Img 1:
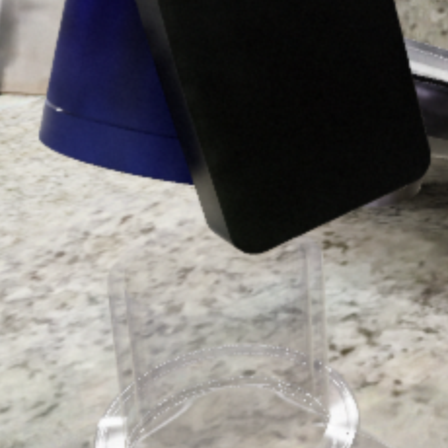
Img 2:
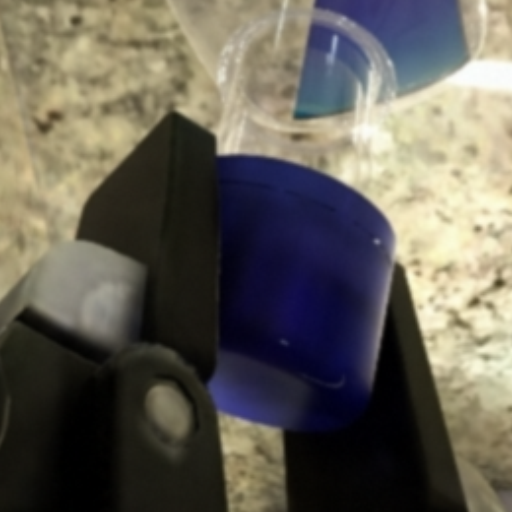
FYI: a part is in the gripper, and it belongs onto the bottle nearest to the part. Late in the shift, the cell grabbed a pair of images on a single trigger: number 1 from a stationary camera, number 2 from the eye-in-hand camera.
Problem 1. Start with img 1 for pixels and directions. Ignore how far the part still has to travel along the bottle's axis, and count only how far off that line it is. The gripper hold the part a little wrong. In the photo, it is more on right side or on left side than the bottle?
Left side
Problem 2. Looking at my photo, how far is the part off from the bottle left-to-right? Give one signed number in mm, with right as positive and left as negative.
-2.5 mm
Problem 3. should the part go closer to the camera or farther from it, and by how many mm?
farther from the camera, 2.9 mm
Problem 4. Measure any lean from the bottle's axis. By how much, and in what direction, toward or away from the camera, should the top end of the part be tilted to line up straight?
10° toward the camera
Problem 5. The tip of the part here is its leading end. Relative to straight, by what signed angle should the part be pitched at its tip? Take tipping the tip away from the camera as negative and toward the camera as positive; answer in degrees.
-10°
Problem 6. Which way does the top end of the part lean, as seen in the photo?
Right
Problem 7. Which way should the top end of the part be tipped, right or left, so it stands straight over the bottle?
It should be tipped left.
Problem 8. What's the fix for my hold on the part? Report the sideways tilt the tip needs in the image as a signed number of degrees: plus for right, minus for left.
15°
